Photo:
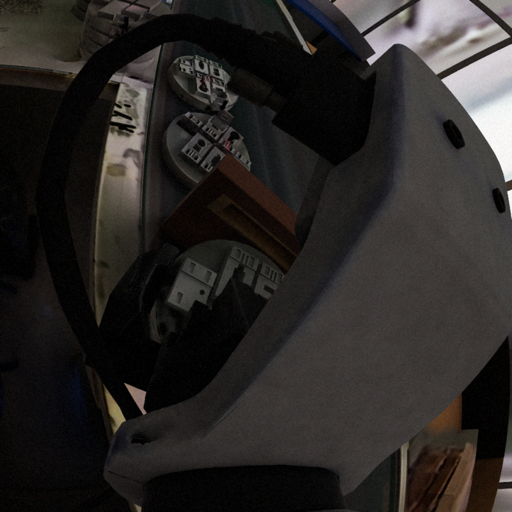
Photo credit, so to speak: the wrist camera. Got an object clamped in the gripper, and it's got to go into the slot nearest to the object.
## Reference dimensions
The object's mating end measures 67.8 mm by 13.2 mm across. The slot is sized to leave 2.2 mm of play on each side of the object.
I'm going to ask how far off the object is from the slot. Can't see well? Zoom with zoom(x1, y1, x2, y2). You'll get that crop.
zoom(160, 150, 320, 310)
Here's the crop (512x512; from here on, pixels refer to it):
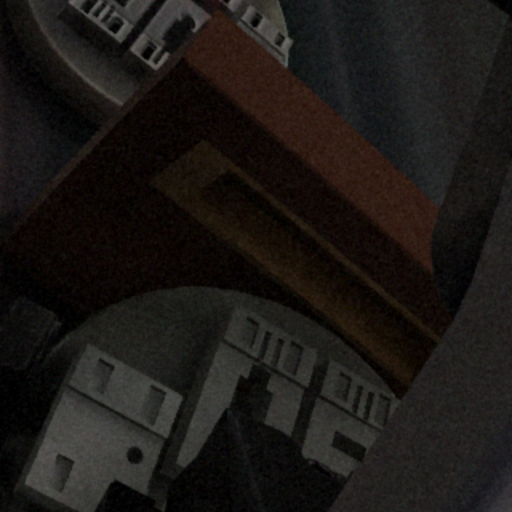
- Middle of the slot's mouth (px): (329, 286)
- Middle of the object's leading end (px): (301, 331)
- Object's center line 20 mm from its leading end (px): (279, 402)
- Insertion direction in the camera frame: [0.31, -0.78, 0.54]
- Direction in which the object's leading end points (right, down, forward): [0.24, -0.79, 0.57]
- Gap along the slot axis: 4.2 mm
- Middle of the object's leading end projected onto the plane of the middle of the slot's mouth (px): (306, 317)
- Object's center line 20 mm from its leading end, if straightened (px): (273, 402)
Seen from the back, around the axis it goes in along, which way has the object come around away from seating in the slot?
Counterclockwise
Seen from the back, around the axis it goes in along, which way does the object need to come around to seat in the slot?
Clockwise
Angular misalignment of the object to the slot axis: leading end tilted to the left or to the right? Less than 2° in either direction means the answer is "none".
Left
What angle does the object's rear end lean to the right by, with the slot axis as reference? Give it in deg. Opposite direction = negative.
4
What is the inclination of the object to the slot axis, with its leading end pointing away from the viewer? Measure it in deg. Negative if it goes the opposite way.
2
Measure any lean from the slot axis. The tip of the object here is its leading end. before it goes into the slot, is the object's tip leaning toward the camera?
no
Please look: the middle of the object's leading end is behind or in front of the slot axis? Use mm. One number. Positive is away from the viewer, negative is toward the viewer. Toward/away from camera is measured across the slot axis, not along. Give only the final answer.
14.8
